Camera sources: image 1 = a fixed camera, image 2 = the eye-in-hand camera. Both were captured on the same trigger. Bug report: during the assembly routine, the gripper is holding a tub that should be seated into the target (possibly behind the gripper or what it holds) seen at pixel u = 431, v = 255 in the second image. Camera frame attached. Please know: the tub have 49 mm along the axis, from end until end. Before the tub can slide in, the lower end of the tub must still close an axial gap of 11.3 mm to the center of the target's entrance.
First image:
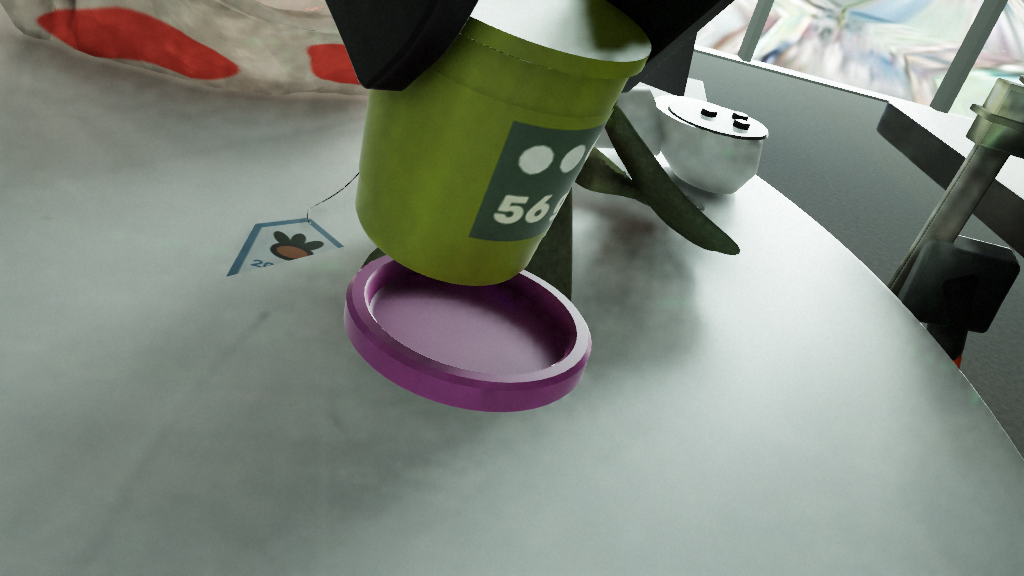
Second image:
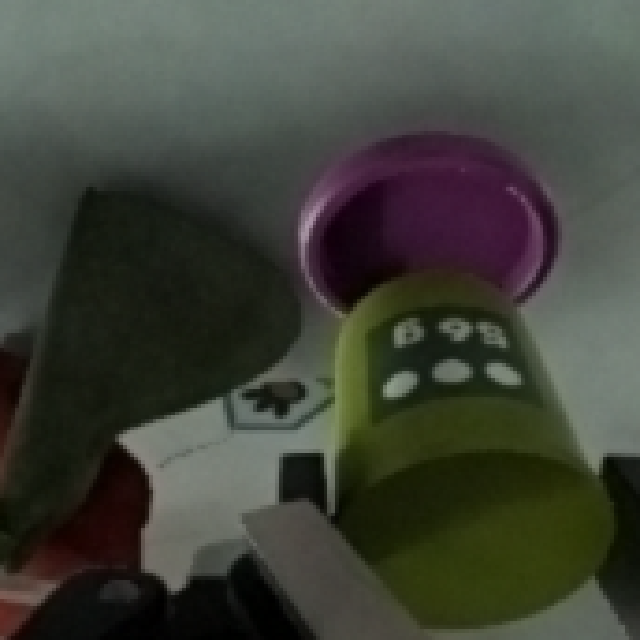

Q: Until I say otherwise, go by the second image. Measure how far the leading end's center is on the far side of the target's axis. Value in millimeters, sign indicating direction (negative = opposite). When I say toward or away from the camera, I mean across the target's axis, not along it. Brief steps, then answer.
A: The second image: leading end at (432, 344), target at (431, 255)
The first image: leading end at (444, 228), target at (473, 307)
Let g be the gap along the axis, d the offset away from the second image's camera, and s the offset to the right in the second image
s ≈ -1.8 mm
In the second image it looks 17.0 mm out along the axis: 0.72 g + 0.7 d = 17.0
In the first image it looks -9.8 mm across the axis (right is positive): -0.84 d - 0.54 s = -9.8
Solving: g = 11.1 mm, d = 12.8 mm
So: +12.8
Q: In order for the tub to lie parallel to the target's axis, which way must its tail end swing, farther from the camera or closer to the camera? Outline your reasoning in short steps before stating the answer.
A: If it were straight, the tub would be seen about 51° from end-on
It's seen about 42° from end-on
Its tail end leans 51 - 42 = 9° closer to the camera, so its leading end points farther from the camera
So: farther
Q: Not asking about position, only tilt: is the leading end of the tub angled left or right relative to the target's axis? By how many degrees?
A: 2° left
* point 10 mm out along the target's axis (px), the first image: (484, 264)
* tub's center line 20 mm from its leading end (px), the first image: (475, 144)
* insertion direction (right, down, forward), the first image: [-0.24, 0.85, 0.47]
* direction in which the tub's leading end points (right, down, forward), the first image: [-0.34, 0.76, 0.56]
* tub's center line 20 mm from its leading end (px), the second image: (443, 418)
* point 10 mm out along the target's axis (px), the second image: (436, 294)
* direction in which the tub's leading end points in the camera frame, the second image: [0.00, -0.69, 0.72]
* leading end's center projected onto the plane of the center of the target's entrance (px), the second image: (427, 300)
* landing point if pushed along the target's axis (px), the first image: (433, 276)
